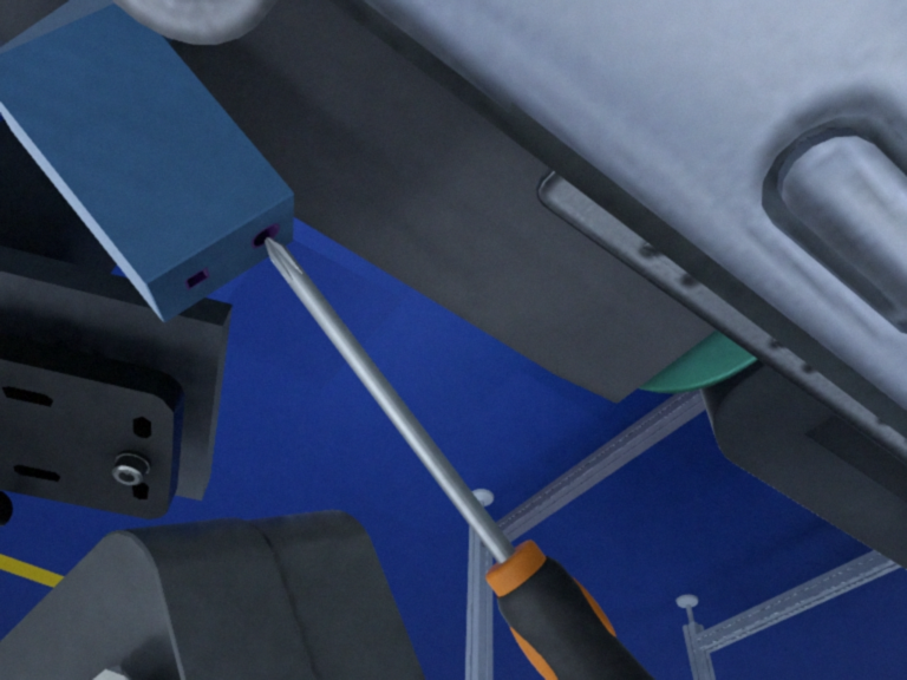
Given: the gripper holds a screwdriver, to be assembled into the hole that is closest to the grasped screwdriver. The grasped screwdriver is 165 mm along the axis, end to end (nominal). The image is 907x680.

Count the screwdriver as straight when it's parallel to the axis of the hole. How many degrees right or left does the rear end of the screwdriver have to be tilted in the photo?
2° right.

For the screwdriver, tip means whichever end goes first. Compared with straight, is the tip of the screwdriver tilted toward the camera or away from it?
The tip is tilted 2° away from the camera.
